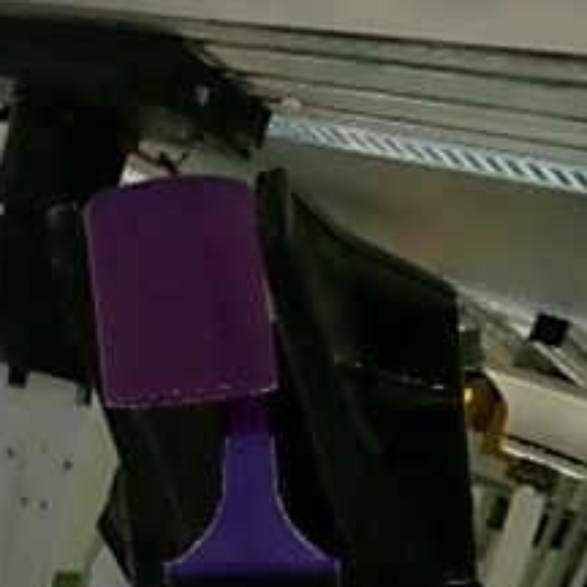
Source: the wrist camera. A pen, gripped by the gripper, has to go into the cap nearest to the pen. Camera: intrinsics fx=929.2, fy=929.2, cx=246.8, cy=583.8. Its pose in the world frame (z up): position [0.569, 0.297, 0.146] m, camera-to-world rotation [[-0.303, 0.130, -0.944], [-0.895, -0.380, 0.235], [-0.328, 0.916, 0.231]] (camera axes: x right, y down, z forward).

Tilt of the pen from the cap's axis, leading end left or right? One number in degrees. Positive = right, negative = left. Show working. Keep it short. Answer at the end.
Leading end at x=248, y=395
20 mm back along its center line: x=251, y=523
If it were straight, that would be at x=261, y=522
The difference has a component of 10.4 px left
At about 6.32 px/mm, that's 10.4 / 6.32 = 1.6 mm
Its back end leans asin(1.6 / 20) = 5° that way, so its leading end points right
So: 5
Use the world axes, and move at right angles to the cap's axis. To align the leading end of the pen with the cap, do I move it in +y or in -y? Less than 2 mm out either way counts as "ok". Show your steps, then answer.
Move right ≈ -8.9 mm, along [-0.32, -0.85, -0.42]
Move away from the camera ≈ -0.7 mm, along [-0.95, 0.29, 0.14]
y: -8.9 × -0.85 + -0.7 × 0.29 = 7.4 mm
So: +y
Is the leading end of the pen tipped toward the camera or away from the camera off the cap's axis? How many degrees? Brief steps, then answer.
If it were straight, the pen would be seen about 84° from end-on
It's seen about 81° from end-on
Its back end leans 84 - 81 = 3° toward the camera, so its leading end points away from the camera
So: Away, 3°
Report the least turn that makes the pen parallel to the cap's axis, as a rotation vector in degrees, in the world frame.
[3, -4, -2]
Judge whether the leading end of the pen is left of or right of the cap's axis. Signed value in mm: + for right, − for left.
8.9
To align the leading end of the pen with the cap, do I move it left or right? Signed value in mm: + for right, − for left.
-8.9
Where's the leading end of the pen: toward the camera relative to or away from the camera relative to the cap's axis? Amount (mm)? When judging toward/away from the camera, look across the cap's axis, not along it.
Hard to tell from this view: somewhere between 6.0 mm toward and 11.0 mm away. I'd look again from closer, or from another side.
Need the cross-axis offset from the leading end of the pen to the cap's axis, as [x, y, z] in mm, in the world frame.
[3.6, 7.3, 3.6]
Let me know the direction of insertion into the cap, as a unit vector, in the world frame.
[0.00, 0.45, -0.90]
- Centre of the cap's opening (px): x=191, y=396
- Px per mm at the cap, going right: 6.4
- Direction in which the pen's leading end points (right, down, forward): [-0.02, -1.00, -0.04]
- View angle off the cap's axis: 84°
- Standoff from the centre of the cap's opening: 0.7 mm
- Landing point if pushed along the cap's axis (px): x=248, y=390
